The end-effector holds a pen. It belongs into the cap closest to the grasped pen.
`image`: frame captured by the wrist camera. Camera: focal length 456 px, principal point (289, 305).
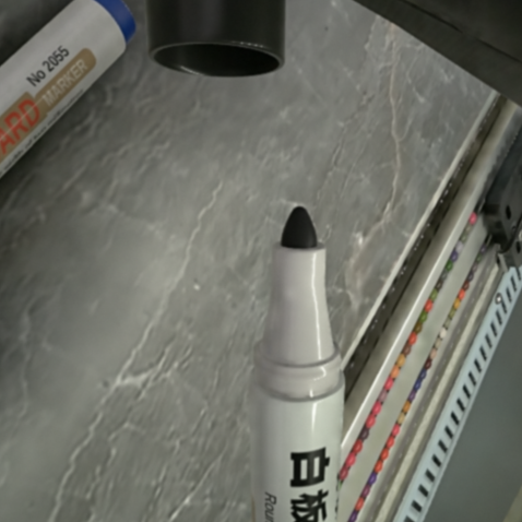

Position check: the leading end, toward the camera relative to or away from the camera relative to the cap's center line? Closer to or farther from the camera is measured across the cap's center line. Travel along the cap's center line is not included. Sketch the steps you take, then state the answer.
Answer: Leading end at (299, 206), cap at (217, 62)
Gap along the axis ≈ 14.8 mm
Pushed straight in, it lands at (302, 75)
Its miss has a component of 10.3 px away from the camera
Scale that way ≈ 2.25 px/mm
Offset = 10.3 / 2.25 = 4.6 mm
Final answer: away

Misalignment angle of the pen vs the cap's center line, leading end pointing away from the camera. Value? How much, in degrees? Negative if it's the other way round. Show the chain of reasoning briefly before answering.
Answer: If it were straight, the pen would be seen about 92° from end-on
It's seen about 98° from end-on
Its rear end leans 98 - 92 = 6° away from the camera, so its leading end points toward the camera
Final answer: -6

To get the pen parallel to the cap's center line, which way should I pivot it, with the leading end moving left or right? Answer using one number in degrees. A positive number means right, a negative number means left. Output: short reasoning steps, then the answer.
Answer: Leading end at (299, 206)
30 mm back along its center line: (296, 413)
If it were straight, that would be at (294, 424)
The difference has a component of 2.7 px right
At about 6.95 px/mm, that's 2.7 / 6.95 = 0.4 mm
Its rear end leans asin(0.4 / 30) = 1° that way, so its leading end points left
Final answer: 1

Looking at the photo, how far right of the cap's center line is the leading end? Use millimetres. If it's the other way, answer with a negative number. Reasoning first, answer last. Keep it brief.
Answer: Leading end at (299, 206), cap at (217, 62)
Gap along the axis ≈ 14.8 mm
Pushed straight in, it lands at (302, 75)
Its miss has a component of 84.4 px right
Scale that way ≈ 9.11 px/mm
Offset = 84.4 / 9.11 = 9.3 mm
Final answer: 9.3
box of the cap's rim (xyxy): [157, 44, 276, 76]
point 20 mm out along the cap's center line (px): (221, 252)
